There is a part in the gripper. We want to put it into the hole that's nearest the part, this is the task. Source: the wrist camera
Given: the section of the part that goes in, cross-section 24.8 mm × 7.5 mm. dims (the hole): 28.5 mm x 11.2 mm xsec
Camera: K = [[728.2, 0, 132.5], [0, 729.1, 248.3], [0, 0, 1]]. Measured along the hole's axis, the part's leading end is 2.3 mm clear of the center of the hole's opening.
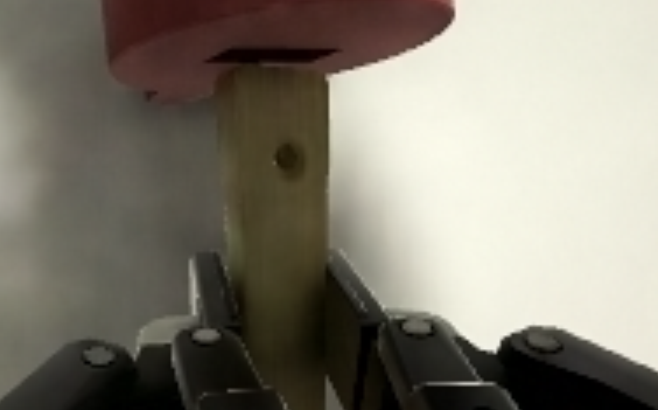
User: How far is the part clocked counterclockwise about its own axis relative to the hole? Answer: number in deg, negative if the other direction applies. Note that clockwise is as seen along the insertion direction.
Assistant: -1
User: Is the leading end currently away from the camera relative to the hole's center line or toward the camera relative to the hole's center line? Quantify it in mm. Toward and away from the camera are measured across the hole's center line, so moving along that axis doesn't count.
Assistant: Unclear from this view: somewhere between 2.0 mm toward and 12.0 mm away. A closer look or another angle would help.
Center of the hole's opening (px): (274, 55)
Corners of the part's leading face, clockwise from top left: (215, 70), (235, 60), (327, 69), (304, 78)
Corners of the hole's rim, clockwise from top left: (201, 62), (230, 47), (345, 48), (311, 62)
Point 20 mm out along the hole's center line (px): (284, 151)
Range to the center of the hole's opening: 16.0 cm
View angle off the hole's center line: 78°
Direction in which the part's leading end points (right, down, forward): [-0.04, -1.00, 0.03]
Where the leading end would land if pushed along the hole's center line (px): (270, 59)
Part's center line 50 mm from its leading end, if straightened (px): (296, 303)
